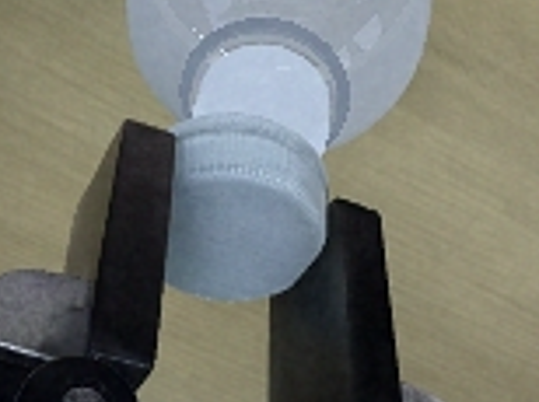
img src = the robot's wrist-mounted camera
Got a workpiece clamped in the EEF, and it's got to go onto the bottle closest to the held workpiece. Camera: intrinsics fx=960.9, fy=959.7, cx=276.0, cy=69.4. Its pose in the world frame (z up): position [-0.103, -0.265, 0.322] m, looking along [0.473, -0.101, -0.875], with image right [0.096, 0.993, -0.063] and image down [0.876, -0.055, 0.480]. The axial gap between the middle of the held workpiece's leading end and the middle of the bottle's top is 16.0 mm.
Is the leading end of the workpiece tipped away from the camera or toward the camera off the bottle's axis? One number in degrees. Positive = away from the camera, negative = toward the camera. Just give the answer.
-9.9
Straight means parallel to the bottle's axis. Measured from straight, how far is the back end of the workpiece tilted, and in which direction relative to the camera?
9.9°, away from the camera
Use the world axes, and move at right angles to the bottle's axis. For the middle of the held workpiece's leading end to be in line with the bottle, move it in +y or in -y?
+y
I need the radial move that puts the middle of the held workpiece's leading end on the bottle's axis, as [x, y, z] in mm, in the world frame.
[1.2, 2.7, 0.0]
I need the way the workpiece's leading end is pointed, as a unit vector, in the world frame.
[-0.19, -0.03, -0.98]
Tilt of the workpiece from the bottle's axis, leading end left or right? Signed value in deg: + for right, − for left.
-4.5
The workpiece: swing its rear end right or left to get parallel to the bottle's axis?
Left
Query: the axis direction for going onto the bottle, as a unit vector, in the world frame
[0.00, 0.00, -1.00]
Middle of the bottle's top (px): (259, 131)
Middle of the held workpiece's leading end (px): (231, 183)
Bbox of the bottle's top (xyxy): [190, 71, 327, 186]
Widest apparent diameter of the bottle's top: 138 px
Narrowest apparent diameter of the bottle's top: 115 px
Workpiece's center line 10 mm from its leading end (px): (228, 236)
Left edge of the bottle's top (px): (190, 120)
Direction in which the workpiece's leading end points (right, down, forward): [0.01, -0.63, 0.77]
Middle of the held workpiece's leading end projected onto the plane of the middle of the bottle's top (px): (241, 125)
